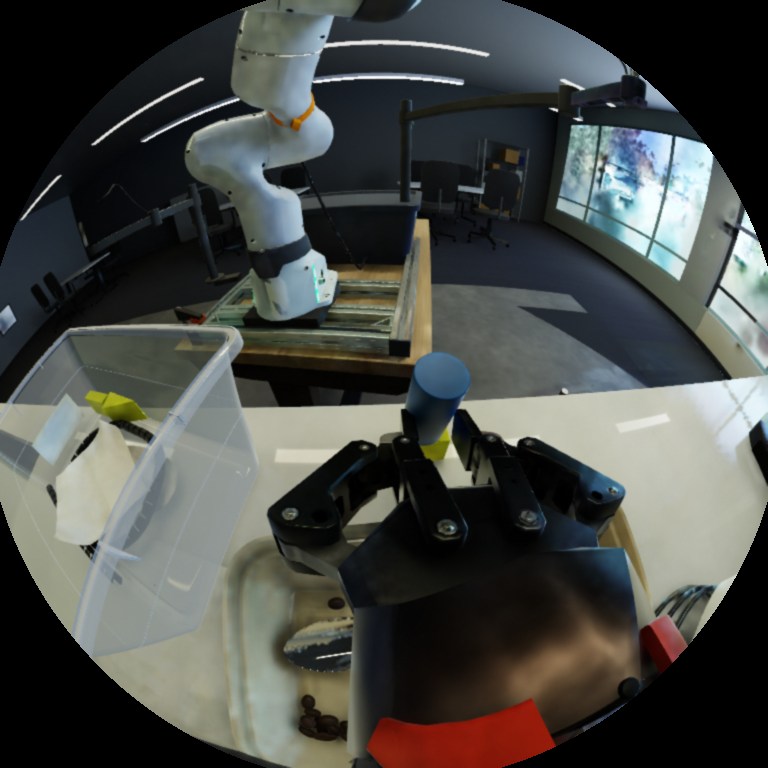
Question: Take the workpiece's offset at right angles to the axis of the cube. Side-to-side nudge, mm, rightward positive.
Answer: 3.6 mm
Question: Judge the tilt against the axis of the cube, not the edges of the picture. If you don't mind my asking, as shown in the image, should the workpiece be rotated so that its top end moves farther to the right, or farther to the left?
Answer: Its top end should move 7° farther to the left.
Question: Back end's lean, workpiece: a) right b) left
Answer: a
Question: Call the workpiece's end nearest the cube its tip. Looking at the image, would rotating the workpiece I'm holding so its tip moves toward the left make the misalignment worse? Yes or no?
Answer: Yes
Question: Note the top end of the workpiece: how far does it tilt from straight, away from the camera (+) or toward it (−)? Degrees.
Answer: -9°
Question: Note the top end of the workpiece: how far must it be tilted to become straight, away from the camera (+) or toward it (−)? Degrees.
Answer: 9°
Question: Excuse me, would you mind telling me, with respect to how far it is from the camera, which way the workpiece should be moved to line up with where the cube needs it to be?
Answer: Farther from the camera
